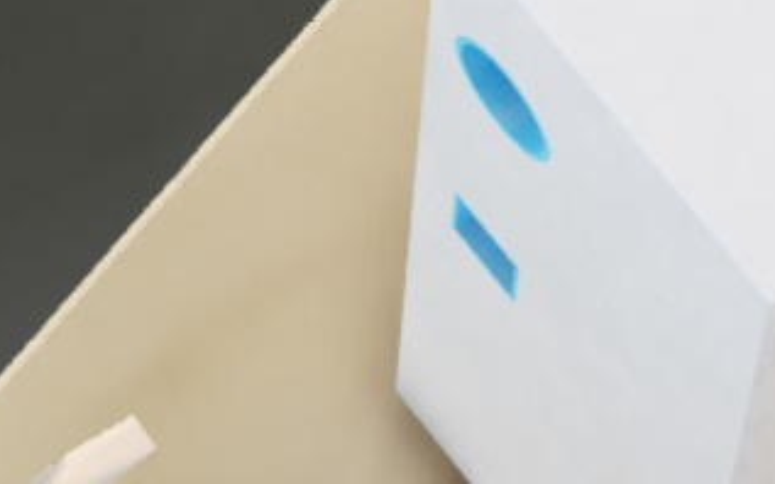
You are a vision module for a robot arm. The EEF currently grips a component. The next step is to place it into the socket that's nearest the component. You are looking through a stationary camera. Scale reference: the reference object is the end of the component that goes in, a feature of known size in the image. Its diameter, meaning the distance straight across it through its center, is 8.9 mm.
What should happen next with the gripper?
Tilt the component's back end 3° toward the bottom of the picture and 7° further from the camera, pivoting on its leading end. Move the component 5 mm toward the top of the picture and 7 mm nearer to the camera. Then guide it straight in.
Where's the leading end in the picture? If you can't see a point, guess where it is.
(144, 433)
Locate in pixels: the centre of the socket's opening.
(502, 99)
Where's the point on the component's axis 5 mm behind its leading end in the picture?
(88, 469)
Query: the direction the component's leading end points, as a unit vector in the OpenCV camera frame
[0.80, -0.48, 0.35]
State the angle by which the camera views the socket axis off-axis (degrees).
76
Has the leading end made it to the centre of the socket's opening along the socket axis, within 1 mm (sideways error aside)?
no
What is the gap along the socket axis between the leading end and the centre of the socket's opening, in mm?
34
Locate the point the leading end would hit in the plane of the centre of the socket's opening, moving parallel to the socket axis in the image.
(519, 164)
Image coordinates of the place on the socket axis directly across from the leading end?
(122, 370)
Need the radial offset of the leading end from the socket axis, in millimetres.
8
